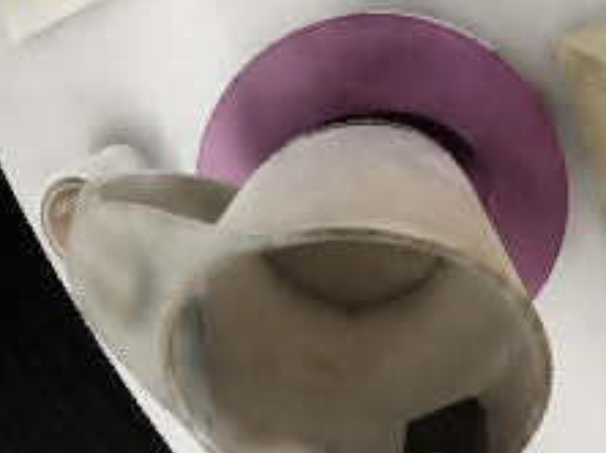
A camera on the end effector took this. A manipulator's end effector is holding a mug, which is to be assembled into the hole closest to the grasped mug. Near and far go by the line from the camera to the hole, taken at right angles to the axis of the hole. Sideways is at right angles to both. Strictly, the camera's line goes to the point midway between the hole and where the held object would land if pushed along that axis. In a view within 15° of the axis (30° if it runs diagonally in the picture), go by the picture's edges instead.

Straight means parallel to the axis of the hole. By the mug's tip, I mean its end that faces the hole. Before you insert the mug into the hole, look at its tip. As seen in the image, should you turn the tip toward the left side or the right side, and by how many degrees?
The right side, 8 degrees
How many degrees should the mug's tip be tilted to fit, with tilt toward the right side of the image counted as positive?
8°
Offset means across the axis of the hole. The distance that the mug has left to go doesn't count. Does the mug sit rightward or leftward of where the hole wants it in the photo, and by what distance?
Leftward, 5.8 mm
